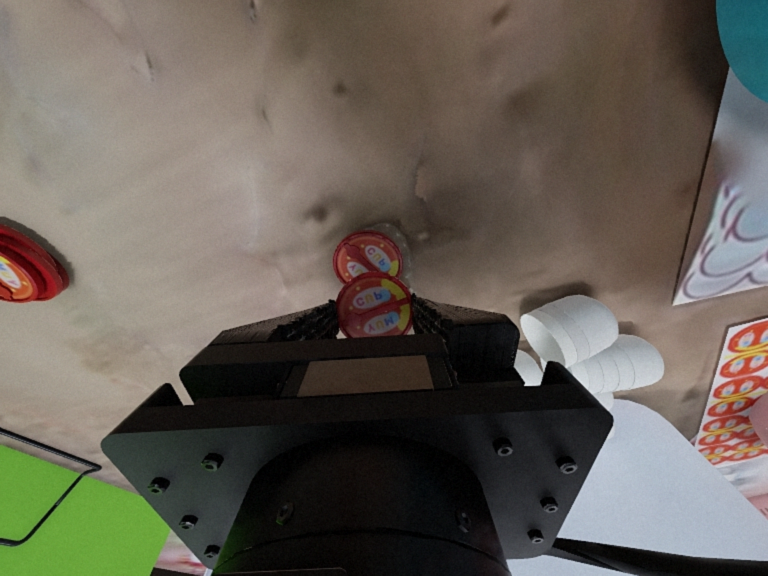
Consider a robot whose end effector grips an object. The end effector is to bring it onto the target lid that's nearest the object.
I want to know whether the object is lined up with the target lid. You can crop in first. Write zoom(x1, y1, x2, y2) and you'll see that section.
zoom(280, 200, 470, 390)
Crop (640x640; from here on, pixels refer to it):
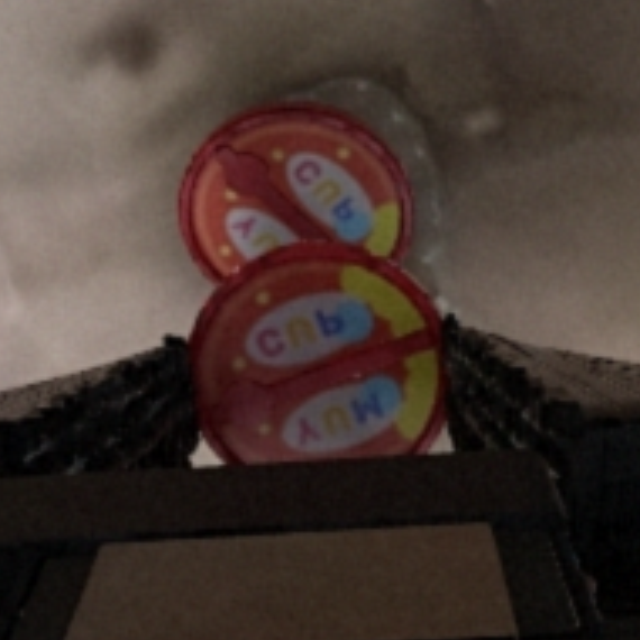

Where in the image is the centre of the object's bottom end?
(320, 371)

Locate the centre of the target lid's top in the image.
(296, 222)

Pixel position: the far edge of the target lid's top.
(291, 319)

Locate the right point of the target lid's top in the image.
(414, 230)

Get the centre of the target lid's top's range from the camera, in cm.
16.9 cm

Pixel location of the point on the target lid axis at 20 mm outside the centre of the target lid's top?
(291, 272)

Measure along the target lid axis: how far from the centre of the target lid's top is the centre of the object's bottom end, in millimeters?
32 mm

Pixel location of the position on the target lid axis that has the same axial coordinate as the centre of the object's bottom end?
(288, 306)

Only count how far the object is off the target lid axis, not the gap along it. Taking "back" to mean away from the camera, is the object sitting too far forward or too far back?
too far back

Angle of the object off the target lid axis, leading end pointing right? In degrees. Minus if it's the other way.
2

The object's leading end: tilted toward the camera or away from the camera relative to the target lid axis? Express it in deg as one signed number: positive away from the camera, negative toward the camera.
21

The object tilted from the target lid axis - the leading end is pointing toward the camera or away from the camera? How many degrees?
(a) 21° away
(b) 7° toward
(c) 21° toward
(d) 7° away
a
